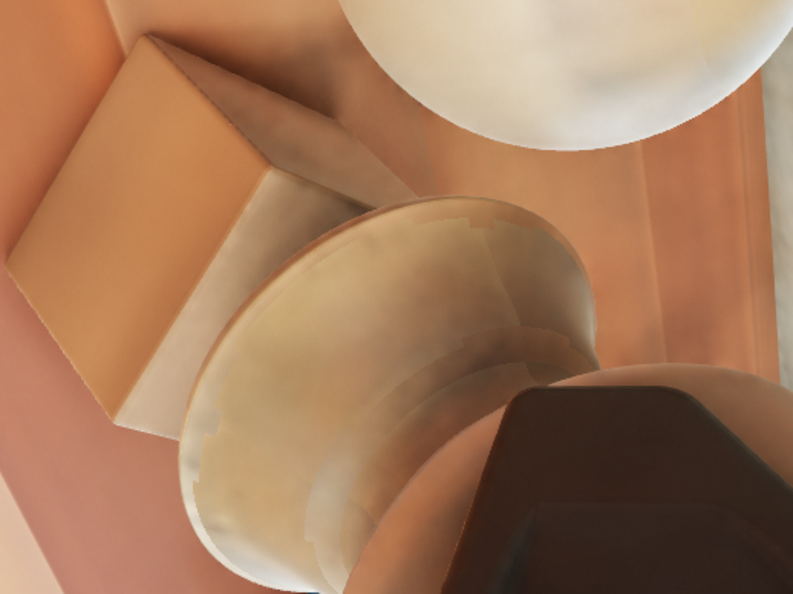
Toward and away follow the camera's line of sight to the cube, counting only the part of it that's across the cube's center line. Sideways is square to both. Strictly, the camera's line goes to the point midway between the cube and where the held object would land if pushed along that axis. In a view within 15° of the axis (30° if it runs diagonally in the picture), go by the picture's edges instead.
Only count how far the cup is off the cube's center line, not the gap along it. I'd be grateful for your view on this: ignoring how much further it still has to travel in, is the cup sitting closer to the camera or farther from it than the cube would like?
closer
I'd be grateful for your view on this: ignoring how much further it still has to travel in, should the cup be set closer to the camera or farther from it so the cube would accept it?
farther
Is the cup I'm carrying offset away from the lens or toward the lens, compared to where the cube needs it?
It's offset toward the lens.
